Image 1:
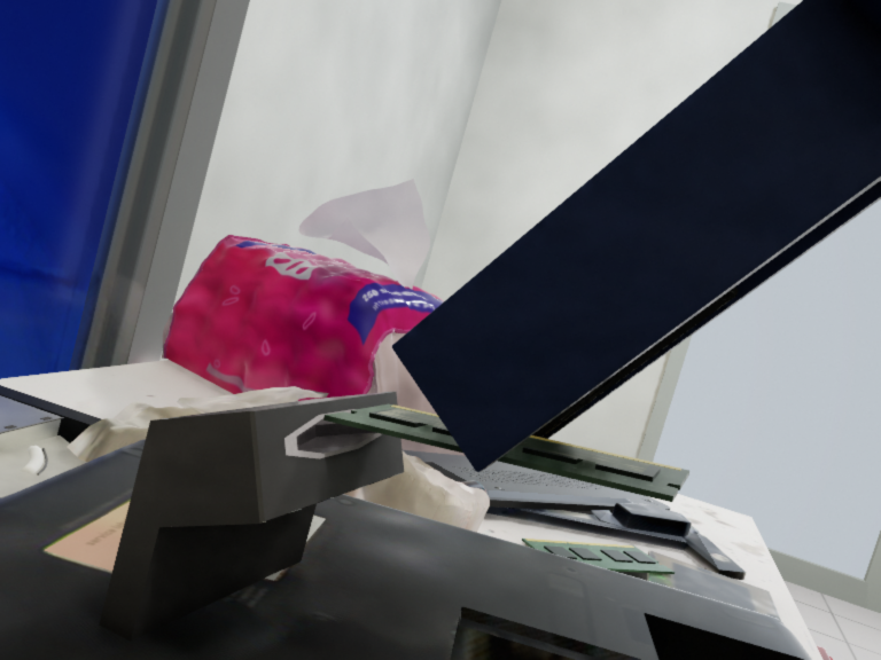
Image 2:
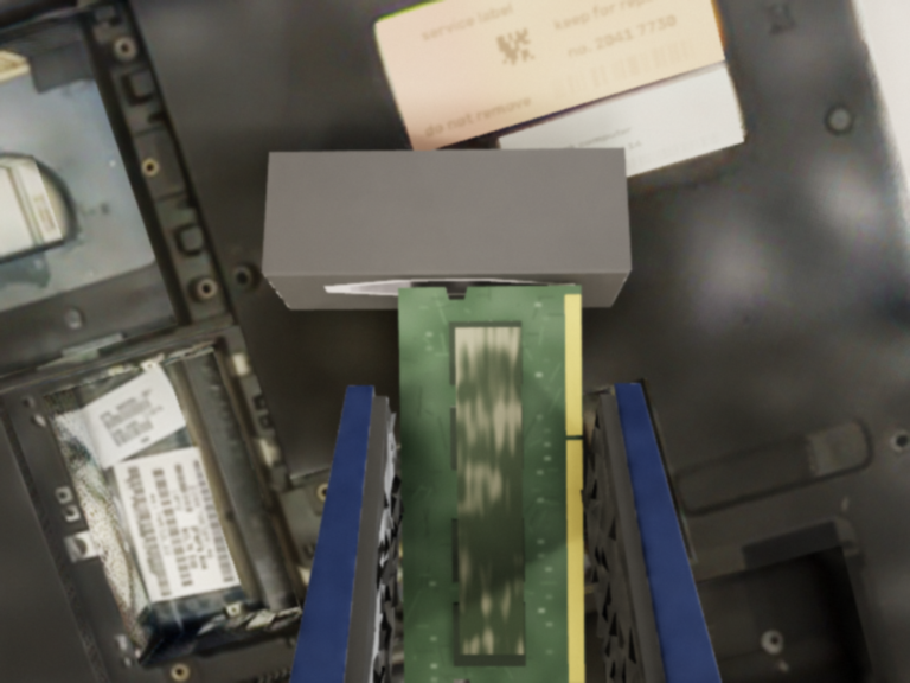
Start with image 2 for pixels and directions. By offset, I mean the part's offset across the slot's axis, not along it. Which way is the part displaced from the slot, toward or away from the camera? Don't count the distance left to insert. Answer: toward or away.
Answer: toward

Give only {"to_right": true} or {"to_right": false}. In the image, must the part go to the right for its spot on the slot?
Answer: {"to_right": false}

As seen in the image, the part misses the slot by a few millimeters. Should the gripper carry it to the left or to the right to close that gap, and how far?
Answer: To the left, 6.5 mm

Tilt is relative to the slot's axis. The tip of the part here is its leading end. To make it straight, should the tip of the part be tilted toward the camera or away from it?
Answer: The tip should be tilted 16° away from the camera.

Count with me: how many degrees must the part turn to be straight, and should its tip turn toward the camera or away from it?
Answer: 16 degrees, away from the camera.

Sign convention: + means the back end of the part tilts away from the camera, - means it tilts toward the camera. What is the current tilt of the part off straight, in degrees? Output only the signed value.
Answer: +16
